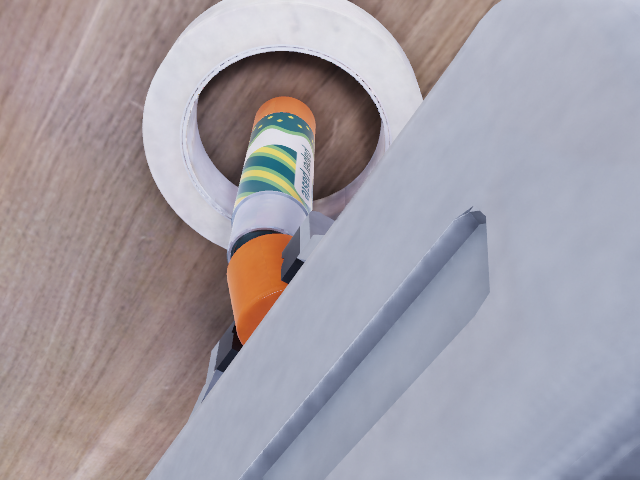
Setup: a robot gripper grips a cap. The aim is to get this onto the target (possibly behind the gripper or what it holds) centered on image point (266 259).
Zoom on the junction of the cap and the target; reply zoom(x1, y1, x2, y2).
zoom(190, 200, 340, 350)
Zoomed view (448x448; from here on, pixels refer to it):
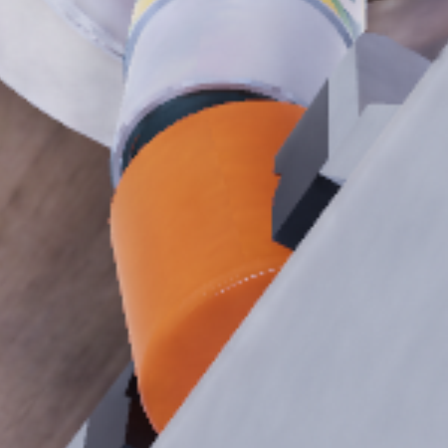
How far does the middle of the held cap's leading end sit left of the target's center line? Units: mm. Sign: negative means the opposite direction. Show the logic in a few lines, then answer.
Leading end at (244, 210), target at (228, 178)
Gap along the axis ≈ 5.8 mm
Pushed straight on, it lands at (248, 175)
Its miss has a component of 19.1 px right
Scale that way ≈ 9.85 px/mm
Offset = 19.1 / 9.85 = 1.9 mm
=> -1.9
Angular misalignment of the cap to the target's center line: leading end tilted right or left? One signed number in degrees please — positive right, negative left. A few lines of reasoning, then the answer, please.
Leading end at (244, 210)
10 mm back along its center line: (261, 274)
If it were straight, that would be at (236, 274)
The difference has a component of 25.1 px right
At about 10.56 px/mm, that's 25.1 / 10.56 = 2.4 mm
Its rear end leans asin(2.4 / 10) = 14° that way, so its leading end points left
=> -14
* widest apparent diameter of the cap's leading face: 269 px
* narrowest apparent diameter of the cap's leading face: 207 px
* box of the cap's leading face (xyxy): [110, 99, 374, 312]
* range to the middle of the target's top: 19.1 cm
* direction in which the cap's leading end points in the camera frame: [-0.23, -0.57, 0.79]
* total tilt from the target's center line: 14°
